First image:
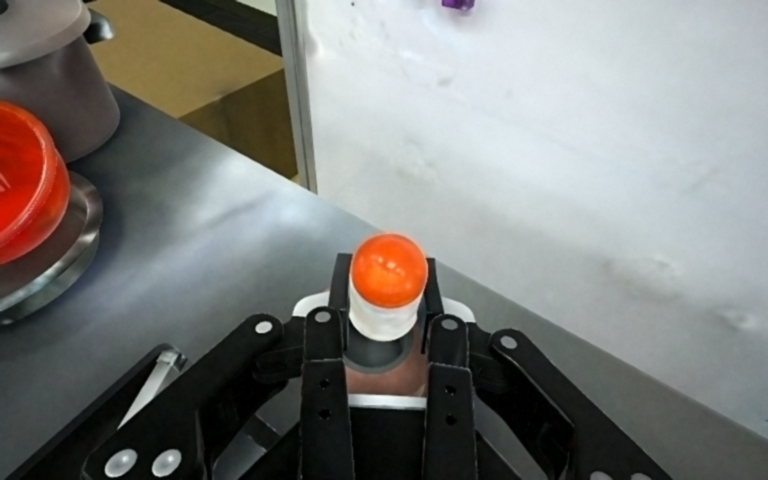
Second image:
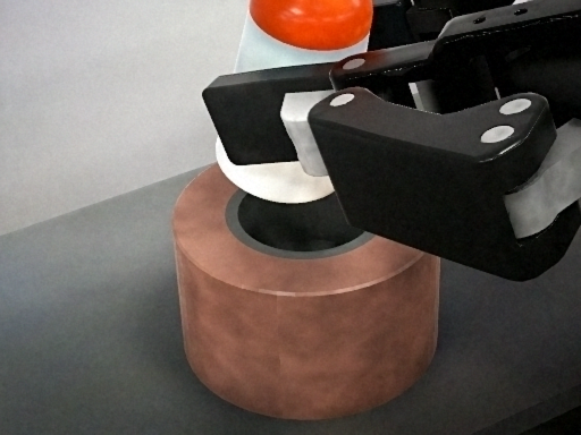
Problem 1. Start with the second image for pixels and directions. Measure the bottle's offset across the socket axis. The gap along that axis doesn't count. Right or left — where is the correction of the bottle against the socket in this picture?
Right
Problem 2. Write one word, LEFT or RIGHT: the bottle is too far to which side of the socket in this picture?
LEFT
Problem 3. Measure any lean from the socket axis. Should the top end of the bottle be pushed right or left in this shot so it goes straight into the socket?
Left.
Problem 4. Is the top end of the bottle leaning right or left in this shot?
Right.
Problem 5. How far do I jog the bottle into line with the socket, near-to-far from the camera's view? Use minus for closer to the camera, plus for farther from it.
-8.4 mm
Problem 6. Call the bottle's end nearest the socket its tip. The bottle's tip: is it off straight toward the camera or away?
Away, by 7°.
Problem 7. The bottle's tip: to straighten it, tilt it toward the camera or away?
Toward, by 7°.
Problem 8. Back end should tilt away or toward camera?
away
